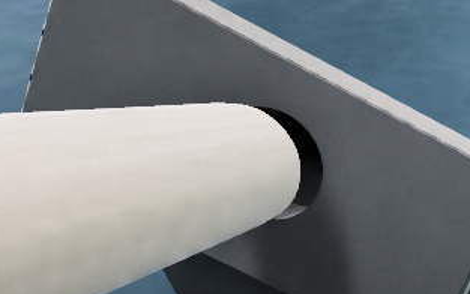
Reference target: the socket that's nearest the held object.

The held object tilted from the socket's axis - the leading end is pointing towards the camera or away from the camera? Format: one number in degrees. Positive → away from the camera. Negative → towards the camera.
-1
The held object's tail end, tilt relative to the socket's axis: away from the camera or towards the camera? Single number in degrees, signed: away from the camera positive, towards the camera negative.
1
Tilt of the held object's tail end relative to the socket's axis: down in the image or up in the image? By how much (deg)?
Down, 2 deg
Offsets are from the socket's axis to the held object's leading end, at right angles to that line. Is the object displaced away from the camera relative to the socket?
No
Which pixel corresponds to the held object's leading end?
[252, 162]
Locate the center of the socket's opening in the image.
[267, 164]
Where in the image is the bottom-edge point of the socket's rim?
[282, 219]
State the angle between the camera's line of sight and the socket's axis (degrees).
29 deg
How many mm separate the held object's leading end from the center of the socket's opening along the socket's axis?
9.0 mm
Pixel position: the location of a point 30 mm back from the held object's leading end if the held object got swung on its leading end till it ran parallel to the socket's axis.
[28, 194]
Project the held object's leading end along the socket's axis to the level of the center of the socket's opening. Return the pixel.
[287, 157]
